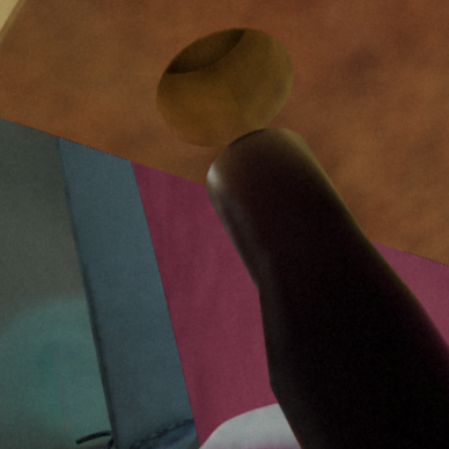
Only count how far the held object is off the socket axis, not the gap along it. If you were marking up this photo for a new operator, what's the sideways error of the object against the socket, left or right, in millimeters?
Left, 2 mm
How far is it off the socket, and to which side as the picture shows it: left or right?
2 mm to the left
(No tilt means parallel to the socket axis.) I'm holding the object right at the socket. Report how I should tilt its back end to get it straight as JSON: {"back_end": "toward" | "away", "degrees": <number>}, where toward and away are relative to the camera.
{"back_end": "toward", "degrees": 2}
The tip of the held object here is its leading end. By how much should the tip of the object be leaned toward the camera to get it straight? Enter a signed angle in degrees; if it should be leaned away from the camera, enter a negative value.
-2°
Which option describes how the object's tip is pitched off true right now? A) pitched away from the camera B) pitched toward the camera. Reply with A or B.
B
